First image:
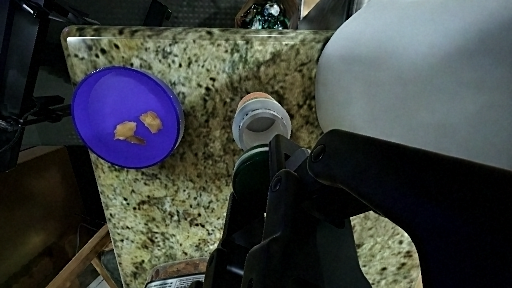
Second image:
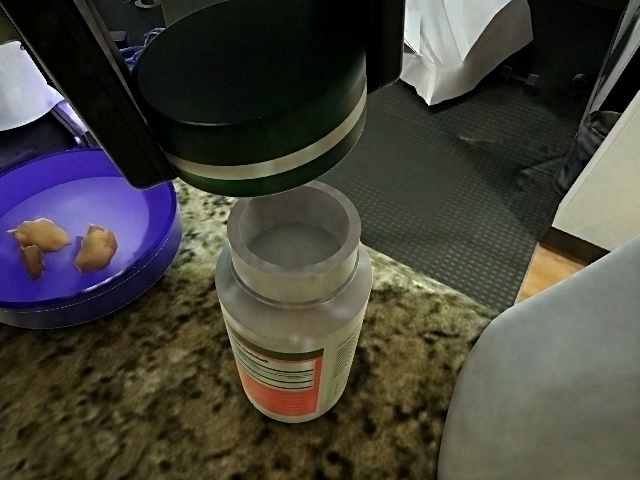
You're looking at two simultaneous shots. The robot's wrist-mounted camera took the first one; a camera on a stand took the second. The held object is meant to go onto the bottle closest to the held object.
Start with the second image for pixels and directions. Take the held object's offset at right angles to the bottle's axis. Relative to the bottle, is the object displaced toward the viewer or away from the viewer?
Toward the viewer

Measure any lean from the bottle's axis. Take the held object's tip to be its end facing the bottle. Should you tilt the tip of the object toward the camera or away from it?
toward

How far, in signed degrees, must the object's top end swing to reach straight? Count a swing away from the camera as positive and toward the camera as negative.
+6°

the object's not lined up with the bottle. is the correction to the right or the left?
to the right

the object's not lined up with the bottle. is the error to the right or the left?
to the left

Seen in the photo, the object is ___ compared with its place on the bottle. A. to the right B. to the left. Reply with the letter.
B

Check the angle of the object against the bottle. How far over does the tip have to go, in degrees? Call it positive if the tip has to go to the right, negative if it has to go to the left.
-10°
